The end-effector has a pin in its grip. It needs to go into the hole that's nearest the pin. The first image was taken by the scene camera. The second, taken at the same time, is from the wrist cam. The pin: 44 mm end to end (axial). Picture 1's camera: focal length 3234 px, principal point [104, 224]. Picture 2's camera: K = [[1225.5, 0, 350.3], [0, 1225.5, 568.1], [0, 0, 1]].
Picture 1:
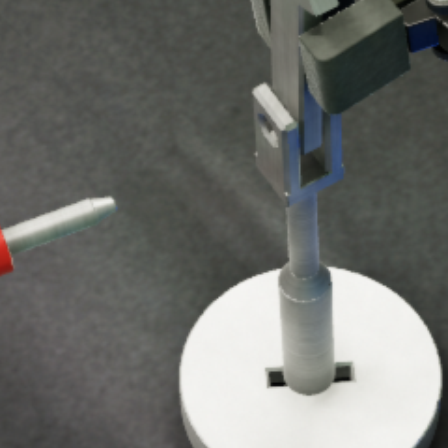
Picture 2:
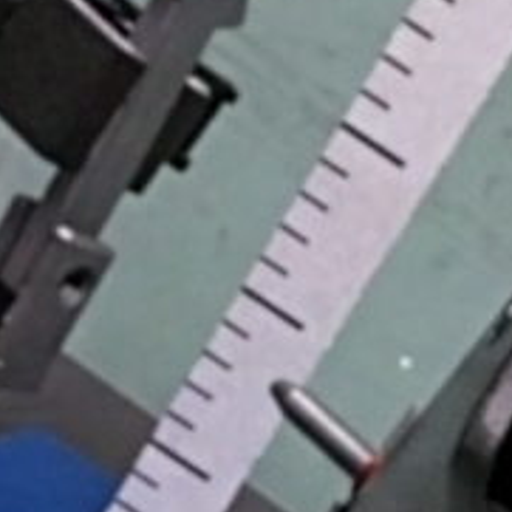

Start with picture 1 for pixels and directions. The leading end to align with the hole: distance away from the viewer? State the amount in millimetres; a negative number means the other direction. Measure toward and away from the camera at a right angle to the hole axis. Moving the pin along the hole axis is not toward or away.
7.4
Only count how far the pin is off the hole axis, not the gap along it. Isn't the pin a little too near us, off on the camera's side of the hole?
Yes
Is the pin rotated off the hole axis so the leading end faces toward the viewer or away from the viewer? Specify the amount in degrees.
Toward, 5°
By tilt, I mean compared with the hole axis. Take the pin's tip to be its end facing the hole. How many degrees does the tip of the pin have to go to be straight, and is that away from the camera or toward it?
5°, away from the camera
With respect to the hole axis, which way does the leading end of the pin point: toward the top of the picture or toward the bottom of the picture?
Down
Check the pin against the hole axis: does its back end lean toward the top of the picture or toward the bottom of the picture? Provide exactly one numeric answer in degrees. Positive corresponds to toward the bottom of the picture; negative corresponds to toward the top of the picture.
-7
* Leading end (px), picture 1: [114, 203]
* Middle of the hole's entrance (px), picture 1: [268, 130]
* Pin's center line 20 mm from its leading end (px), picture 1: [12, 240]
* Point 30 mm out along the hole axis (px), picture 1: [130, 200]
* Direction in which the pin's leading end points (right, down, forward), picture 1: [0.93, -0.34, 0.12]
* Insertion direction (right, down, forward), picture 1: [0.87, -0.45, 0.21]
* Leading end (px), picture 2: [275, 384]
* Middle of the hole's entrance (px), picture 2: [74, 285]
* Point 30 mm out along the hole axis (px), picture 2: [216, 403]
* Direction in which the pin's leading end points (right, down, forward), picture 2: [-0.65, -0.63, 0.42]
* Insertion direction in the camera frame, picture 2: [-0.73, -0.62, 0.29]
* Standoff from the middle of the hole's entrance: 34.5 mm
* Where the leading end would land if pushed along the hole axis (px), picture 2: [109, 250]
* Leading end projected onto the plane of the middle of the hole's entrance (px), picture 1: [276, 121]
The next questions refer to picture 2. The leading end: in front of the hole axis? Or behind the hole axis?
Behind
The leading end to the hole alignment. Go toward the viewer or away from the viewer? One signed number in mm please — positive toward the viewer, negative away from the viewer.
1.5
